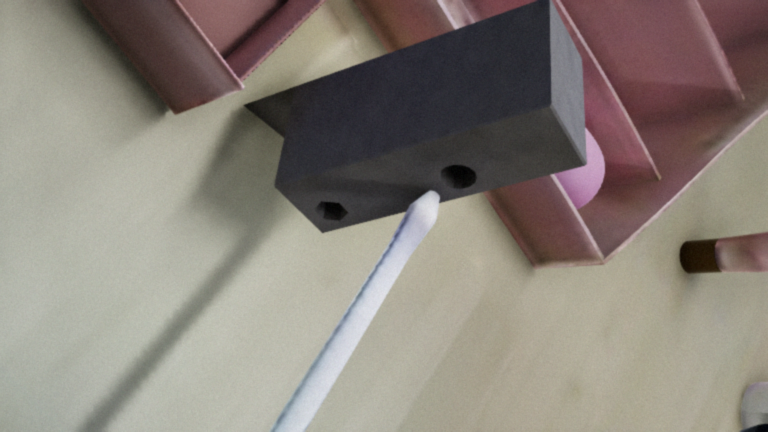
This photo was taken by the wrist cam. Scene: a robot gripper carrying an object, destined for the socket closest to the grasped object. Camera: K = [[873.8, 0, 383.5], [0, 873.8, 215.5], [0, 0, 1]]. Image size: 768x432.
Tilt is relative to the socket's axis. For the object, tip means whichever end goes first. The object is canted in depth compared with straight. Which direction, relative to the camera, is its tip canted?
Away from the camera

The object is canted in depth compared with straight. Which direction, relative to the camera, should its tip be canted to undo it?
Toward the camera

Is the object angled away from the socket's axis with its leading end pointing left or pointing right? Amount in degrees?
Right, 21°

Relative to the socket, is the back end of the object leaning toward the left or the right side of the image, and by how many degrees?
Toward the left side, 21 degrees

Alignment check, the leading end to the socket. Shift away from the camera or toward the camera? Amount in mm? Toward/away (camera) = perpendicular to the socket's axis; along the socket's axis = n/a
Toward, 8.5 mm

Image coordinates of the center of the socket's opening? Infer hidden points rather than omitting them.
[457, 177]

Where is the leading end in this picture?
[433, 195]

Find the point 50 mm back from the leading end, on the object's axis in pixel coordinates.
[353, 323]

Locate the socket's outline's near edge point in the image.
[458, 164]

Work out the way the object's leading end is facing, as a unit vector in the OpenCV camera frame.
[0.45, -0.67, 0.59]

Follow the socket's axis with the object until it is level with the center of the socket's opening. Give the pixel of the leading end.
[433, 193]

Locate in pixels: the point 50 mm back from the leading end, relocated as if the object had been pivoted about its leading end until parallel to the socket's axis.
[421, 349]
